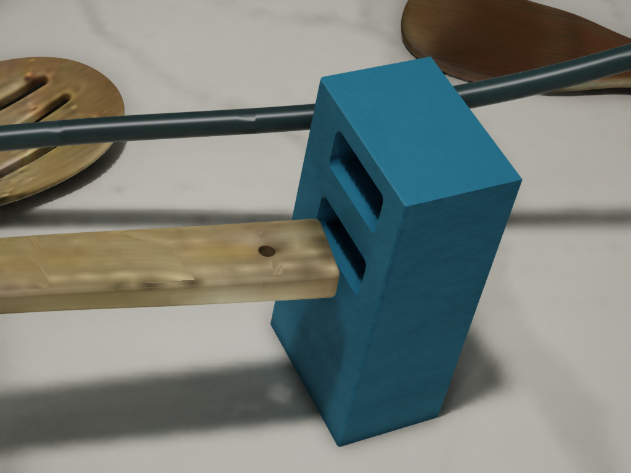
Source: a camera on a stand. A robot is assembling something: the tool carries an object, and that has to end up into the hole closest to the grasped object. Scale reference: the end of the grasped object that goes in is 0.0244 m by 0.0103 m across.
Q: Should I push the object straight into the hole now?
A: No. Tilt the object's rear end 8.8 deg toward the bottom of the picture and 6.4 deg to the near side, pivoting on its leading end. Roll it 4.8 deg clockwise, as seen from its rear end. Shift the object 2.6 mm toward the top of the picture and 4.6 mm to the far side. Then push it straight in.
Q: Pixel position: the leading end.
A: [328, 257]
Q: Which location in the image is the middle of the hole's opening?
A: [340, 244]
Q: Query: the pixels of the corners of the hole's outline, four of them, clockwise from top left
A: [322, 192], [366, 263], [357, 298], [314, 227]
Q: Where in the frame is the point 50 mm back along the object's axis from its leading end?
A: [153, 270]
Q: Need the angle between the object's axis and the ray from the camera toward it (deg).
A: 72.9 deg
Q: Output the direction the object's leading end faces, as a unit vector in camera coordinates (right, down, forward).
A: [0.96, -0.07, 0.29]
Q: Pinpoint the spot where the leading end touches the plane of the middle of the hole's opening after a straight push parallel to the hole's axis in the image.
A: [348, 252]
